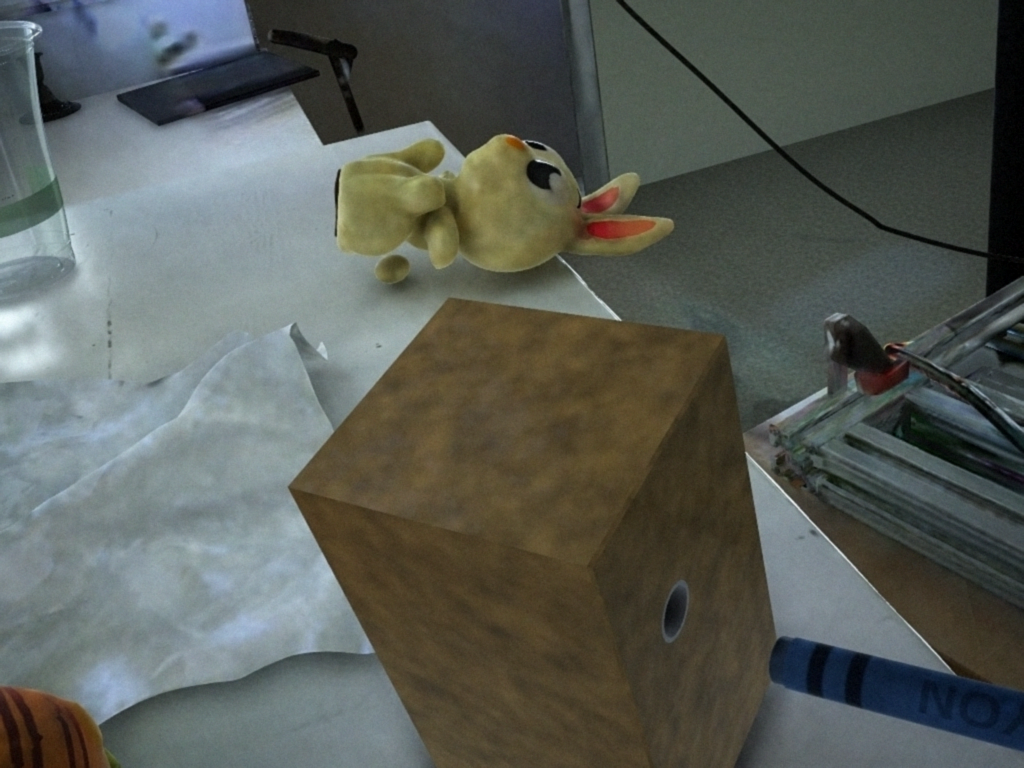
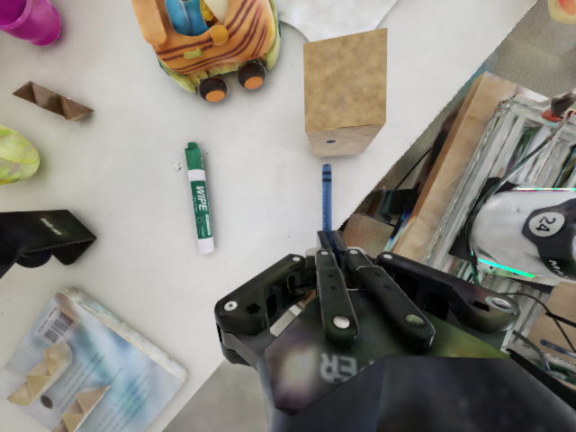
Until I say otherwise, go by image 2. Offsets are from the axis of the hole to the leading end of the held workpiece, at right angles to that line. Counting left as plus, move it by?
-3.5 mm
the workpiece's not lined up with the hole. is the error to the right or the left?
to the left
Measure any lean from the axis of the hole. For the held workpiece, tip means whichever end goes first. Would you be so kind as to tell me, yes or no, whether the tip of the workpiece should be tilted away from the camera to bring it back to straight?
No
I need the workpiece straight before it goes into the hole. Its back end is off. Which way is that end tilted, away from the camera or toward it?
Toward the camera.
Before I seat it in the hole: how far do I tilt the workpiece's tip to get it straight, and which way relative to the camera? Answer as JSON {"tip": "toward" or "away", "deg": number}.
{"tip": "toward", "deg": 4}
